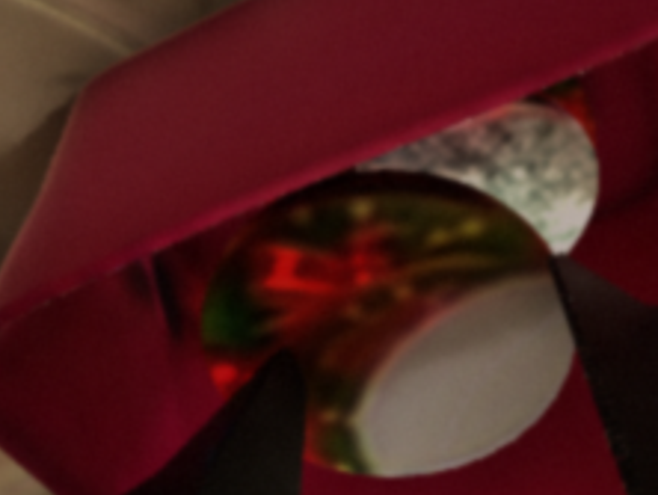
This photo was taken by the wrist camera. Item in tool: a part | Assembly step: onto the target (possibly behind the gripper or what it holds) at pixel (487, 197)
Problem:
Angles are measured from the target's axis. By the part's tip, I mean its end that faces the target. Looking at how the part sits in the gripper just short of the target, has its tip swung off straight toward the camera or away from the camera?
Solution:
Its tip has swung 10° away from the camera.
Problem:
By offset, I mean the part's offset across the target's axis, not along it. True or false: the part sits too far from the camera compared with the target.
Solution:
False
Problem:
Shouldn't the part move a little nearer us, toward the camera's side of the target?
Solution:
No
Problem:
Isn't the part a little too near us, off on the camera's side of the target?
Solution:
Yes
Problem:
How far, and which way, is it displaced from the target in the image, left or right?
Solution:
23 mm left
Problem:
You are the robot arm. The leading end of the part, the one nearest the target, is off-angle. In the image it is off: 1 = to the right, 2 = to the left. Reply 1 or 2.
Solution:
1
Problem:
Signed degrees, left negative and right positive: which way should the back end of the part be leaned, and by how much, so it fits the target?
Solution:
+9°
